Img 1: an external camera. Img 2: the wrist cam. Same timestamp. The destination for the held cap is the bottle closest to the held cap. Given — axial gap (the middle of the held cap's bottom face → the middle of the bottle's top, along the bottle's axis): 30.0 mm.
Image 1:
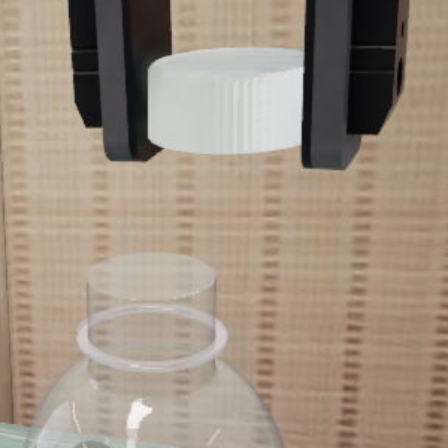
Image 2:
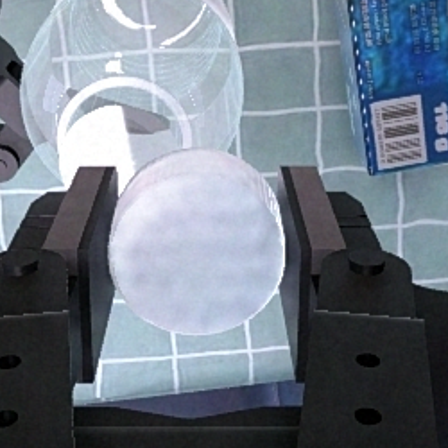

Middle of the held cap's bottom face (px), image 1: (231, 134)
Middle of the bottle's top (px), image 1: (150, 274)
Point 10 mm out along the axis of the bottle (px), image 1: (149, 227)
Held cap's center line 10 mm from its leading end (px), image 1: (231, 80)
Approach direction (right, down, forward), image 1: [0.08, 0.93, 0.35]
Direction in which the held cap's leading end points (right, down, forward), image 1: [0.08, 0.94, 0.34]
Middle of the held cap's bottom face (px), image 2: (197, 225)
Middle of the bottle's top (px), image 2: (120, 163)
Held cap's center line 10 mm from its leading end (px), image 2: (197, 250)
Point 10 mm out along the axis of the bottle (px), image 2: (116, 181)
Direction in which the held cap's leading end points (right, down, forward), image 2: [-0.04, -0.29, 0.96]
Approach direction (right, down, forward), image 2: [-0.05, -0.30, 0.95]
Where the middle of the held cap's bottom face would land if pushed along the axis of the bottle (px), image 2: (196, 165)
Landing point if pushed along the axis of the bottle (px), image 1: (229, 284)
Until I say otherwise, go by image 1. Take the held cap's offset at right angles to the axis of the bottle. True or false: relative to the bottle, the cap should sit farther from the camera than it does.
True
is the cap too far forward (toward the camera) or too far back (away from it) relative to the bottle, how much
too far forward, 5 mm
